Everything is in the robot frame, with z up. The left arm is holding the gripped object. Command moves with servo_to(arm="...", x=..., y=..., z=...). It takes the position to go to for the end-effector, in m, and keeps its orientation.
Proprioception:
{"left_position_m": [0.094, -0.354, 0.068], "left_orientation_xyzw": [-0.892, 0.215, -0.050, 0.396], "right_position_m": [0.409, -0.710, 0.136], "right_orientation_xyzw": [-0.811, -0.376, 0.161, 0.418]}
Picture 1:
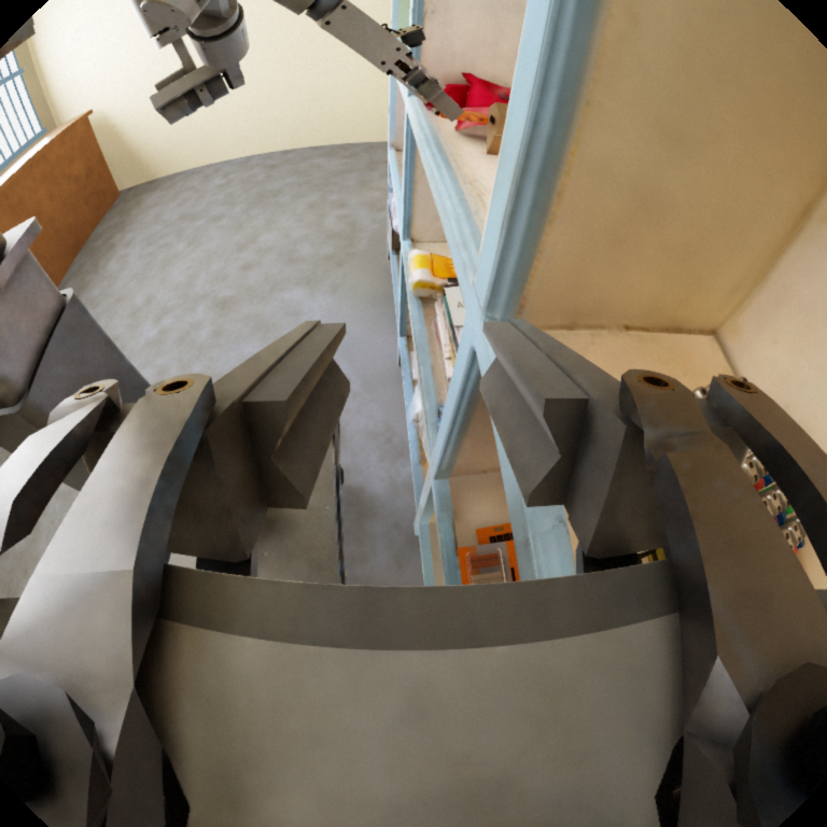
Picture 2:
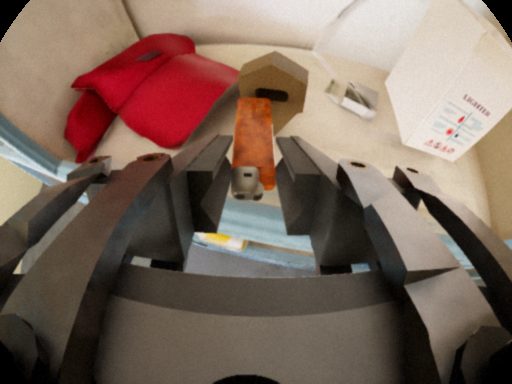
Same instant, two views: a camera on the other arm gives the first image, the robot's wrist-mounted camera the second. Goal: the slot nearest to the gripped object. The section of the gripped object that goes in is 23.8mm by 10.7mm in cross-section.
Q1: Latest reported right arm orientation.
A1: [-0.811, -0.376, 0.161, 0.418]
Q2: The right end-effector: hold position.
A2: servo_to(arm="right", x=0.409, y=-0.710, z=0.136)
